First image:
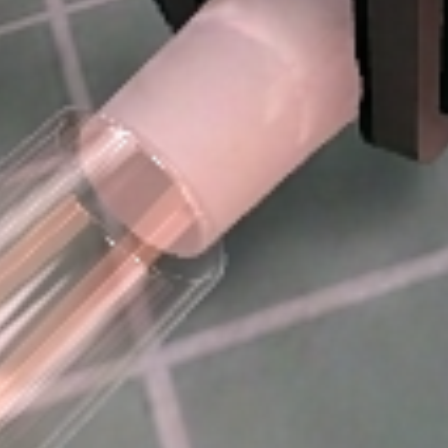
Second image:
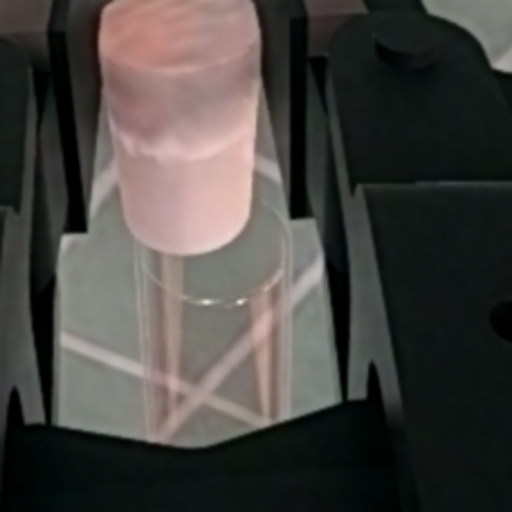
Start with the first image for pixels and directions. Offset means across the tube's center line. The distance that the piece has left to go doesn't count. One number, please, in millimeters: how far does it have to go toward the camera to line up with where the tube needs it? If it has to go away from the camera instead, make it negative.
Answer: +4 mm
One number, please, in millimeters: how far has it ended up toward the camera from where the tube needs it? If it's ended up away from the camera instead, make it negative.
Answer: -4 mm
